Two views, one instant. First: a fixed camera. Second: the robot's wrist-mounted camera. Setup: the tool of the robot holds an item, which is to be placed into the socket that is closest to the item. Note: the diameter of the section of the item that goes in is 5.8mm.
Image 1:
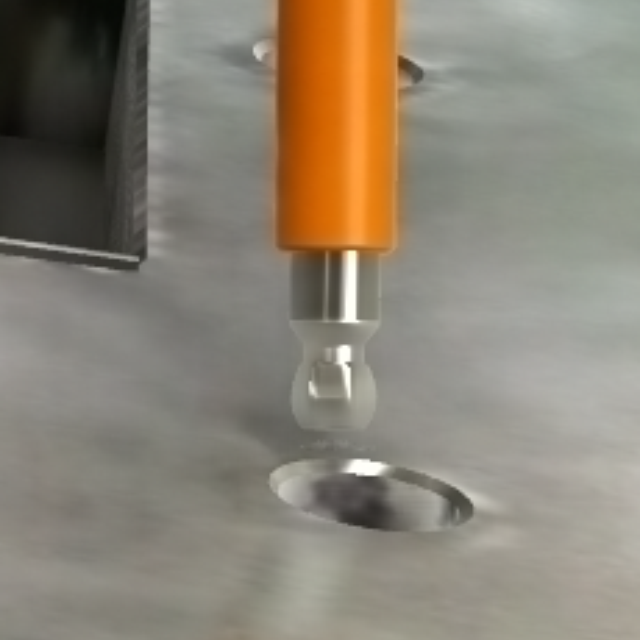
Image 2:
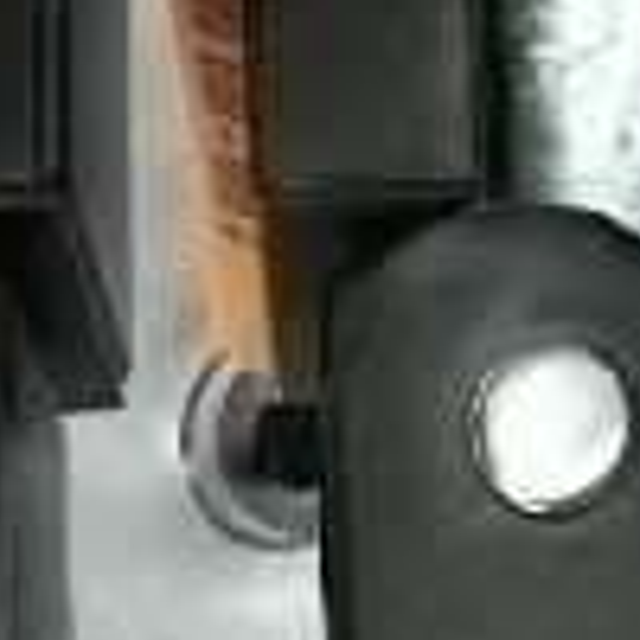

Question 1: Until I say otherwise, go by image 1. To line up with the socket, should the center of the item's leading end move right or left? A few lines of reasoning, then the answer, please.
Leading end at (333, 429), socket at (371, 495)
Gap along the axis ≈ 2.9 mm
Pushed straight in, it lands at (326, 472)
Its miss has a component of 47.7 px left
Scale that way ≈ 15.73 px/mm
Offset = 47.7 / 15.73 = 3.0 mm
So: Right

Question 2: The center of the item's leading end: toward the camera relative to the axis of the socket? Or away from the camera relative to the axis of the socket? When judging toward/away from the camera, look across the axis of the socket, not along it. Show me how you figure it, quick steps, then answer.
Image 1: leading end at (333, 429), socket at (371, 495)
Image 2: leading end at (281, 369), socket at (276, 440)
Let g be the gap along the axis, d the offset away from image 1's camera, and s the offset to the right in image 1
s ≈ -3.0 mm
In image 1 it looks 3.8 mm out along the axis: 0.95 g + 0.32 d = 3.8
In image 2 it looks -0.7 mm out along the axis: 0.25 g - 0.87 d - 0.42 s = -0.7
Solving: g = 3.0 mm, d = 3.1 mm
So: Away

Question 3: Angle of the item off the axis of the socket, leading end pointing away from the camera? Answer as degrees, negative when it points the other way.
-19

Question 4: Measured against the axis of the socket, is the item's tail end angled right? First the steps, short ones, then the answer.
Leading end at (333, 429)
20 mm back along its center line: (335, 115)
If it were straight, that would be at (380, 130)
The difference has a component of 46.9 px left
At about 15.83 px/mm, that's 46.9 / 15.83 = 3.0 mm
Its tail end leans asin(3.0 / 20) = 9° that way, so its leading end points right
So: No
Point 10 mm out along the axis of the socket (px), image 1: (395, 346)
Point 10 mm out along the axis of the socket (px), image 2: (236, 444)
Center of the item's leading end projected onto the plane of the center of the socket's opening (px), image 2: (292, 369)
